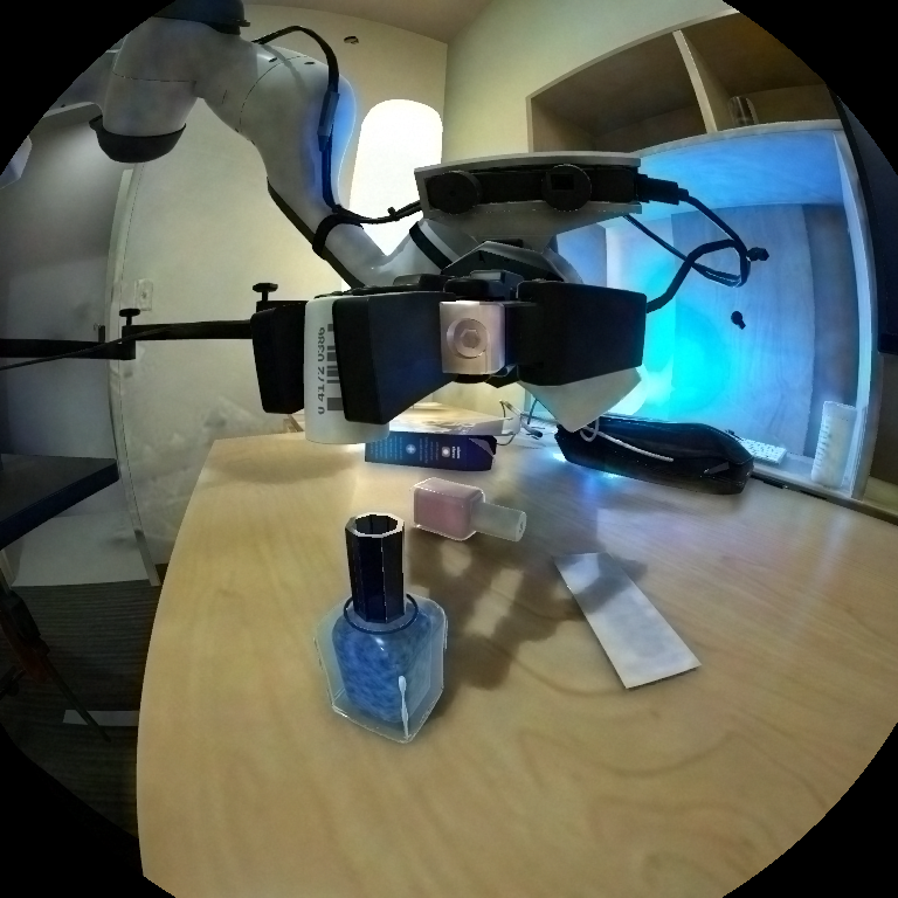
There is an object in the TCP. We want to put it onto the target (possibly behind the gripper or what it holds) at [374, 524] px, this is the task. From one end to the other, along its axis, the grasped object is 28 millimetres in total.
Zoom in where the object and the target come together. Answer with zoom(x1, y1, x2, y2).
zoom(260, 390, 440, 570)
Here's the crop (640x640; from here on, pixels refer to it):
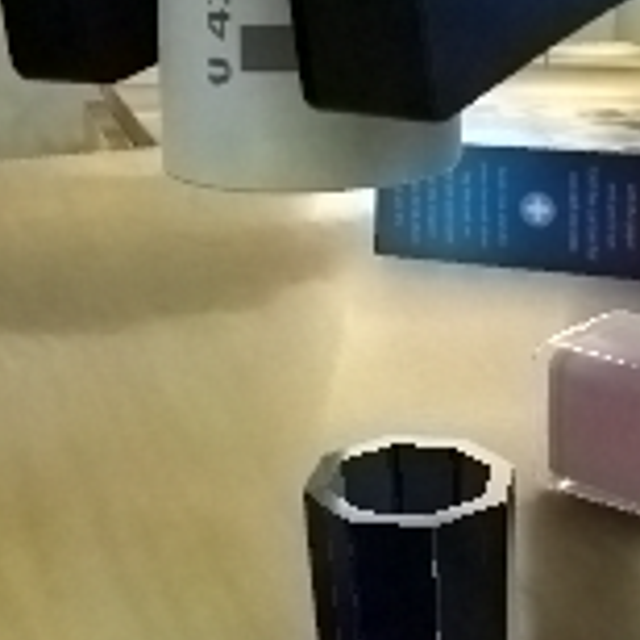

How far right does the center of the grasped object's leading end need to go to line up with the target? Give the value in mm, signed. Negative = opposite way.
5.2

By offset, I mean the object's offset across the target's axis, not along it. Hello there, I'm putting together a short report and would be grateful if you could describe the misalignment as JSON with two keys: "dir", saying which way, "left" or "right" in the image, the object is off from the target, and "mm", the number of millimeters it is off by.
{"dir": "left", "mm": 5.2}

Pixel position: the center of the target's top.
(409, 478)

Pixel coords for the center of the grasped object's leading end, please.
(312, 160)

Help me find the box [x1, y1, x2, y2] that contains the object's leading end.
[162, 131, 461, 196]

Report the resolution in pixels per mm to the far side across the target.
6.9

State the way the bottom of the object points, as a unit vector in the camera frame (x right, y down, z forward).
[-0.03, 0.97, 0.24]

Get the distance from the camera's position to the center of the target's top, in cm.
8.2 cm

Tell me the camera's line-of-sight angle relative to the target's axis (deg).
65

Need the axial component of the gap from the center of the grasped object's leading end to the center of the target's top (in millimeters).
20.1

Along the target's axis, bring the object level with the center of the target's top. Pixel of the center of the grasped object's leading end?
(327, 475)

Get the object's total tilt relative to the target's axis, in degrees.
1

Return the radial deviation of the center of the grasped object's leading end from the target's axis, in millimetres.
5.3
